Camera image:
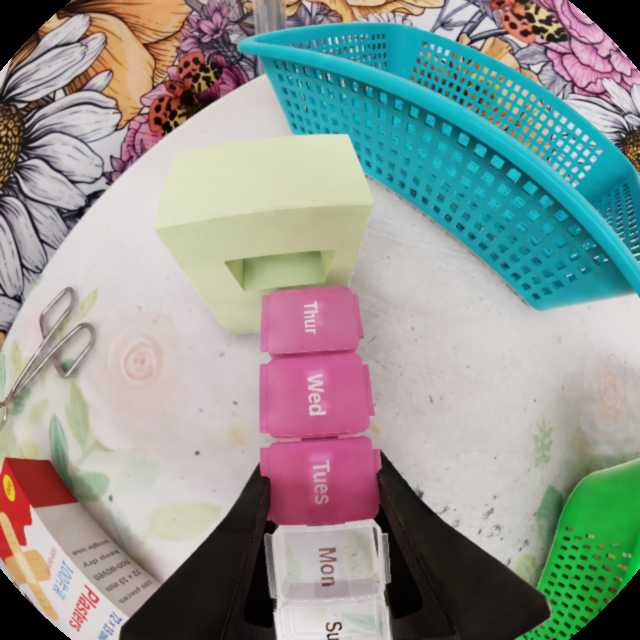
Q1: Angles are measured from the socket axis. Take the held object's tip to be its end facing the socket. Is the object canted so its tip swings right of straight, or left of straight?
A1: Right
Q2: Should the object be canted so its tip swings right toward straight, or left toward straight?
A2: Left
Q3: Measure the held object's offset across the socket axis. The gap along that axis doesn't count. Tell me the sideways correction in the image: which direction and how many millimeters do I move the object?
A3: Left, 10 mm
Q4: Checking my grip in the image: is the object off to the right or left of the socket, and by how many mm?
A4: Right, 10 mm
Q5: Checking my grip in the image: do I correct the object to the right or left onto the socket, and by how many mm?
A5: Left, 10 mm
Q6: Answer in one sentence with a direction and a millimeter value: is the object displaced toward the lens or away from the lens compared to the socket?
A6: It is displaced 19 mm away from the lens.
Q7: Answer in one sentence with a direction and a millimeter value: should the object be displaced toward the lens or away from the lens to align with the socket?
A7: It should be displaced 19 mm toward the lens.
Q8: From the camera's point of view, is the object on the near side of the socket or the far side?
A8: The far side.
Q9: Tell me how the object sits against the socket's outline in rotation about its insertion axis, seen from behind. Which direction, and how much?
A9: Counterclockwise, 3.4 degrees
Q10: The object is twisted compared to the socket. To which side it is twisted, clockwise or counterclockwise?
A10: Counterclockwise
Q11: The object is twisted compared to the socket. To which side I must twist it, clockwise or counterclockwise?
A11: Clockwise
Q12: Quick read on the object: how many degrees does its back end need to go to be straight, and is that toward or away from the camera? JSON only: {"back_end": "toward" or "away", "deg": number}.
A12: {"back_end": "away", "deg": 8.7}
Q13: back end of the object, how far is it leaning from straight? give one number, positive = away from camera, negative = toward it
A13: -8.7°
